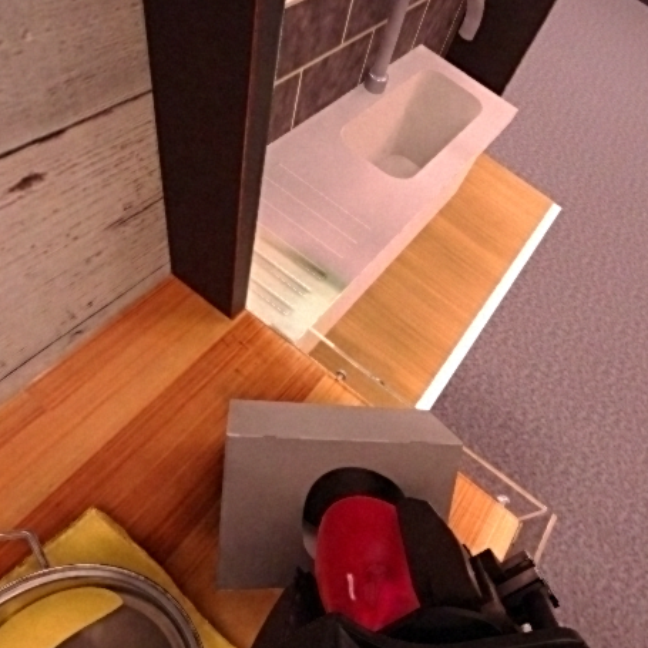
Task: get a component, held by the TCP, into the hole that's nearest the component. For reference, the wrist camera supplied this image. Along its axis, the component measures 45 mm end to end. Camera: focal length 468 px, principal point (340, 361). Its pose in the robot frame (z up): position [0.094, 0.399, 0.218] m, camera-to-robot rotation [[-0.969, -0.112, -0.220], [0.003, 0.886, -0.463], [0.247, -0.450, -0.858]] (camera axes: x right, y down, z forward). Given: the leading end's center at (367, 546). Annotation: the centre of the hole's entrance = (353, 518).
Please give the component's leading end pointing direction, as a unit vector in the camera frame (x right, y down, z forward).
[0.03, -0.26, 0.96]
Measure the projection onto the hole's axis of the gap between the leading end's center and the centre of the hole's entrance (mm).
10.8 mm
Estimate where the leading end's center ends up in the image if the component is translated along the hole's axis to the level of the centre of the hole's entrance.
(361, 529)
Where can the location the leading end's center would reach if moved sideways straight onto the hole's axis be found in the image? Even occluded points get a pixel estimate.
(359, 534)
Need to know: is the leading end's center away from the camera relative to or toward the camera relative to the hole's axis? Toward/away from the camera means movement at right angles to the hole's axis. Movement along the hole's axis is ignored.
away
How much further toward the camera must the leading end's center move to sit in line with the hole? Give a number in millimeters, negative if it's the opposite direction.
6.0
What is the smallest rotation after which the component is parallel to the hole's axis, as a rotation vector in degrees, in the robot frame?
[3, -9, 8]
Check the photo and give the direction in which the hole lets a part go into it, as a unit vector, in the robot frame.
[0.00, -0.66, -0.76]
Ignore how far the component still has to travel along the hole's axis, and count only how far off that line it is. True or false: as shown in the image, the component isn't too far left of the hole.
True
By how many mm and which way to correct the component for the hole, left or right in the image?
1.1 mm left
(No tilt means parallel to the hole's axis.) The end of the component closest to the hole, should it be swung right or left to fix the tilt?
It should be swung left.
